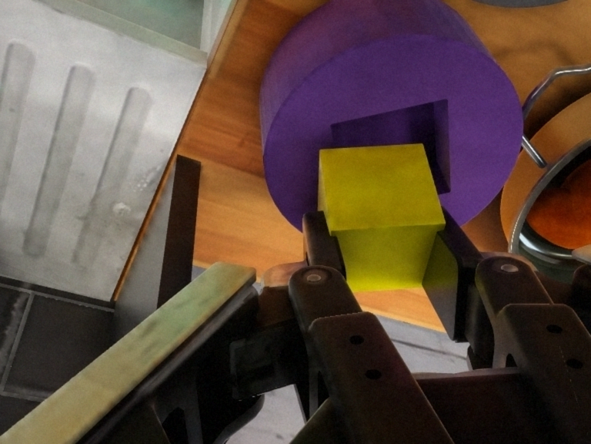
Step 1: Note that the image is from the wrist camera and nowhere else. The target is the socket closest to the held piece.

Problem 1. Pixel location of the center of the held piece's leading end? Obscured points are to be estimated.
[366, 182]
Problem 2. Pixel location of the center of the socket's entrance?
[393, 160]
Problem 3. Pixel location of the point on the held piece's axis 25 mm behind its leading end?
[380, 251]
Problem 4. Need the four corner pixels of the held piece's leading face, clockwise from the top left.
[319, 149], [423, 143], [408, 211], [317, 216]
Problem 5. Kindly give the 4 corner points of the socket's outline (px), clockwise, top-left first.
[329, 124], [447, 98], [450, 192], [346, 213]
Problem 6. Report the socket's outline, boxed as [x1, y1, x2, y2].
[329, 98, 450, 213]
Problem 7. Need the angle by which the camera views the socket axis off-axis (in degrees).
38 degrees
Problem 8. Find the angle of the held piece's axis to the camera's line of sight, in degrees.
49 degrees
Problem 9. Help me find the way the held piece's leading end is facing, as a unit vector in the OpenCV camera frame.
[-0.07, -0.78, 0.62]
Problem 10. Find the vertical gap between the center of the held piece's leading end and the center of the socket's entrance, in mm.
3.4 mm
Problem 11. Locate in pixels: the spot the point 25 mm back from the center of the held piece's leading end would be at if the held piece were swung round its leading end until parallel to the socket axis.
[383, 239]
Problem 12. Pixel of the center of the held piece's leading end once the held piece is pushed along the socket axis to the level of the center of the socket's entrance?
[364, 175]
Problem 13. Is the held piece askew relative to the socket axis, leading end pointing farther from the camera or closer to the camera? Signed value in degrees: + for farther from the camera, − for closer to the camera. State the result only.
-10
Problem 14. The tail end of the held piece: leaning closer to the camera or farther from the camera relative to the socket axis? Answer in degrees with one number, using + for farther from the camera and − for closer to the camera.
10
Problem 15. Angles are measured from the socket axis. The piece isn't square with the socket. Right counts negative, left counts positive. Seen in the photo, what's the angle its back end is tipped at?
4°
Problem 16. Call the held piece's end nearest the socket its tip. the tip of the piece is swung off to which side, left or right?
right
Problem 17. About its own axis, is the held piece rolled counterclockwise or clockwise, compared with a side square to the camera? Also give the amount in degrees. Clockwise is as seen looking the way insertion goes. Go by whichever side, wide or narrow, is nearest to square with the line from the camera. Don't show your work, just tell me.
Clockwise, 12 degrees
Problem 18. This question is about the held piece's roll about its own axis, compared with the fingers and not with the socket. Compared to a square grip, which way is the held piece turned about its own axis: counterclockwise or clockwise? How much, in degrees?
0 degrees
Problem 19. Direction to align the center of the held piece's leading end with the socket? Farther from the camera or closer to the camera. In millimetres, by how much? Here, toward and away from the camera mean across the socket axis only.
Closer, 2.0 mm
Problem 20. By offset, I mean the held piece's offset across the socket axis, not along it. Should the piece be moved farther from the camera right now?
No
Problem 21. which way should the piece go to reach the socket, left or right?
right
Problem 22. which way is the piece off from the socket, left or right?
left
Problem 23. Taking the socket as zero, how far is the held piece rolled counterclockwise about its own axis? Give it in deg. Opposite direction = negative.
-10
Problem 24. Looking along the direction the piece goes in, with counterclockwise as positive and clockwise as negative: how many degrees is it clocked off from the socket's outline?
-10°
